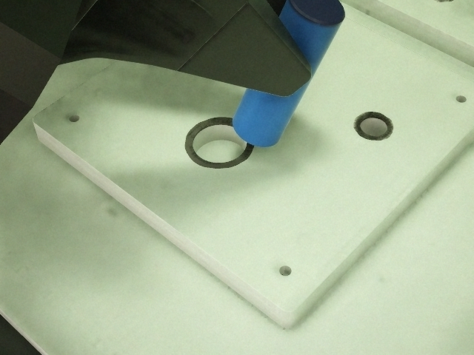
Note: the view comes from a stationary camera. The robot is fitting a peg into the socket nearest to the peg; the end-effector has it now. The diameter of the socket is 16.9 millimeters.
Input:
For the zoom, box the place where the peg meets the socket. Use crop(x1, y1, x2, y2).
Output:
crop(130, 0, 410, 280)
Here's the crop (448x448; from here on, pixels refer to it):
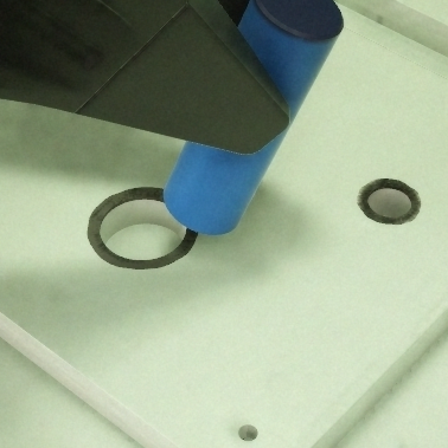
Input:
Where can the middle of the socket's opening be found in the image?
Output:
(143, 227)
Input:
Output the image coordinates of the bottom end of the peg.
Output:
(201, 205)
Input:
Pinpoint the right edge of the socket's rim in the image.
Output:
(186, 226)
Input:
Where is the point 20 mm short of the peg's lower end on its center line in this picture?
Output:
(238, 132)
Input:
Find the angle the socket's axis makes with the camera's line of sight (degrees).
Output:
43
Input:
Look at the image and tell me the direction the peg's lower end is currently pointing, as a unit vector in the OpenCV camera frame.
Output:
[-0.31, 0.63, 0.71]
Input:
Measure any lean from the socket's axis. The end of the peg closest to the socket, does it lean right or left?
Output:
It leans left.
